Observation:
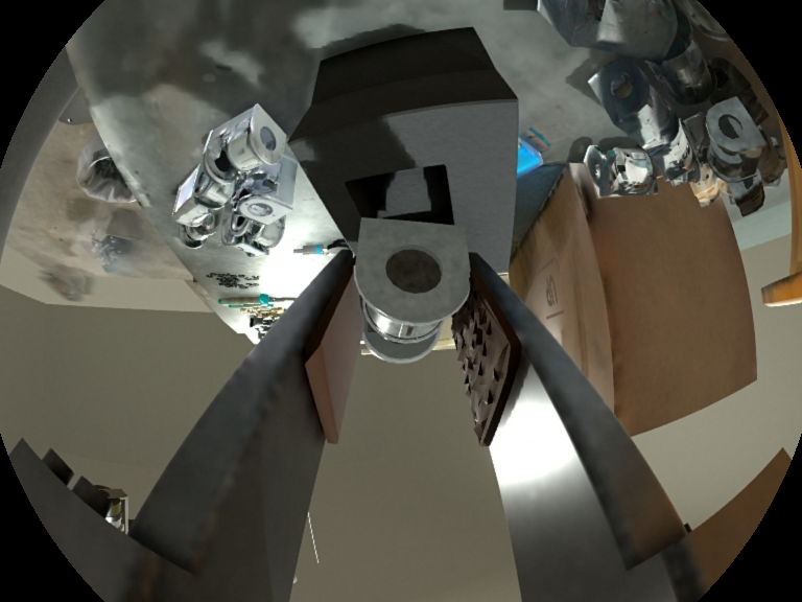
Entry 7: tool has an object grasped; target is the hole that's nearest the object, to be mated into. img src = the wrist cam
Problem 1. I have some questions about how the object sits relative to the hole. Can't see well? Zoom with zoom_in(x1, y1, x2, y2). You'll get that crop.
zoom_in(240, 70, 560, 390)
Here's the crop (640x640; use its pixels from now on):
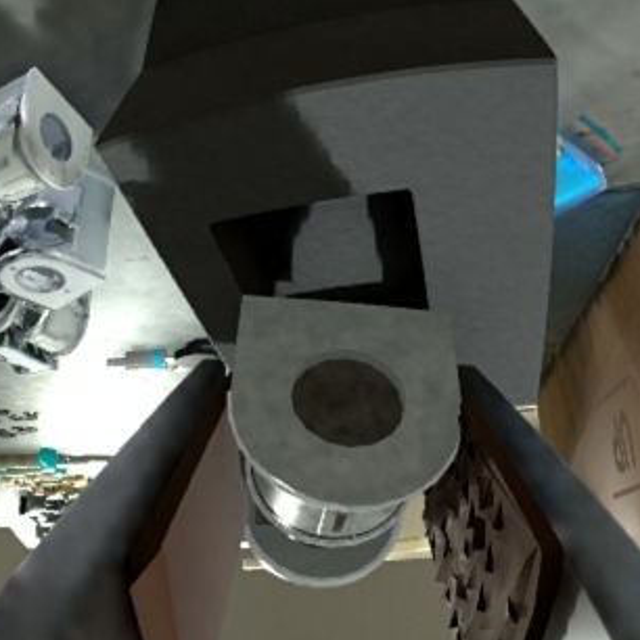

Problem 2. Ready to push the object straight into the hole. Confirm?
No. Roll the object 19.5 deg counterclockwise, as seen from its back end. Then guide it straight in.

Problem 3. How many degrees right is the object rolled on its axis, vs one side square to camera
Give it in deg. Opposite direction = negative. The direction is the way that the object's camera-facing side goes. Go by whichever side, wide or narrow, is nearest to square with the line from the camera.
+6.3

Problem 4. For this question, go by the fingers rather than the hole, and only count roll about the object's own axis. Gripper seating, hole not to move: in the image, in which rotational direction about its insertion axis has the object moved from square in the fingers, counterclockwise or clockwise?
Clockwise
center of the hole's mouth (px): (334, 292)
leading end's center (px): (332, 380)
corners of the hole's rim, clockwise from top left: (207, 223), (411, 188), (435, 351), (279, 368)
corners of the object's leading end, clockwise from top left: (242, 295), (449, 313), (395, 441), (245, 431)
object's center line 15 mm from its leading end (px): (331, 464)
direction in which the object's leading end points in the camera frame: [0.02, -0.89, 0.45]

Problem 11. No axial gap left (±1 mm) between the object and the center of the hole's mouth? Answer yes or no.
no
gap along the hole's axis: 19.5 mm
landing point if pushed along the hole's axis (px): (335, 293)
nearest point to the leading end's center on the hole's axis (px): (331, 379)
